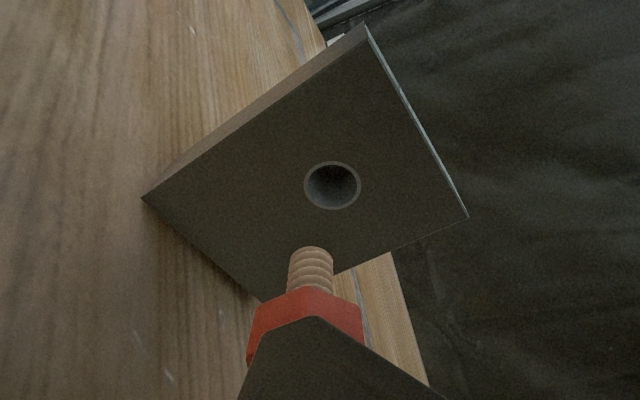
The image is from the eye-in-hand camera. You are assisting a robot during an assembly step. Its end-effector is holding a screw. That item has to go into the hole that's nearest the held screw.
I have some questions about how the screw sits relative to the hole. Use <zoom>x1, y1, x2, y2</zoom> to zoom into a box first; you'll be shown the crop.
<zoom>200, 90, 440, 330</zoom>
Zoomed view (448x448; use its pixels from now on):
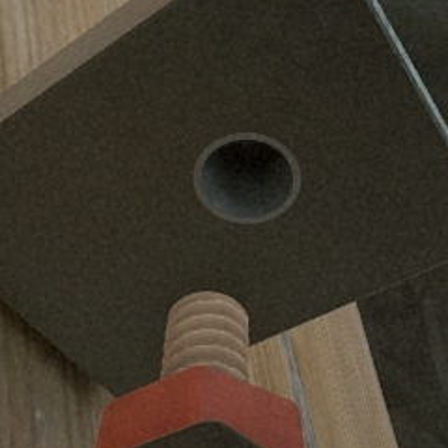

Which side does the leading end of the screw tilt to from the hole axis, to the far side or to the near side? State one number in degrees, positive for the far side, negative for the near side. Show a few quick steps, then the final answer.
If it were straight, the screw would be seen about 45° from end-on
It's seen about 42° from end-on
Its back end leans 45 - 42 = 3° to the near side, so its leading end points to the far side
Answer: 3

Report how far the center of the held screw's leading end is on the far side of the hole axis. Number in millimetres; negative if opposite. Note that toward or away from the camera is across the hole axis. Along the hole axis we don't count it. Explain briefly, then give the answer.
Leading end at (208, 318), hole at (246, 180)
Gap along the axis ≈ 33.2 mm
Pushed straight in, it lands at (221, 195)
Its miss has a component of 17.6 px to the far side
Scale that way ≈ 4.32 px/mm
Offset = 17.6 / 4.32 = 4.1 mm
Answer: 4.1

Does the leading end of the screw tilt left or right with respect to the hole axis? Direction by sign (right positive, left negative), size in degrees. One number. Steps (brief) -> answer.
Leading end at (208, 318)
10 mm back along its center line: (205, 368)
If it were straight, that would be at (202, 370)
The difference has a component of 3.3 px right
At about 7.21 px/mm, that's 3.3 / 7.21 = 0.5 mm
Its back end leans asin(0.5 / 10) = 3° that way, so its leading end points left
Answer: -3
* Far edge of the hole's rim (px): (243, 217)
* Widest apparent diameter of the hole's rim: 93 px
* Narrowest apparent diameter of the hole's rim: 78 px
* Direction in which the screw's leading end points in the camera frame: [0.01, -0.53, 0.85]
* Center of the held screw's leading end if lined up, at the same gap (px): (240, 301)
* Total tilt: 4°
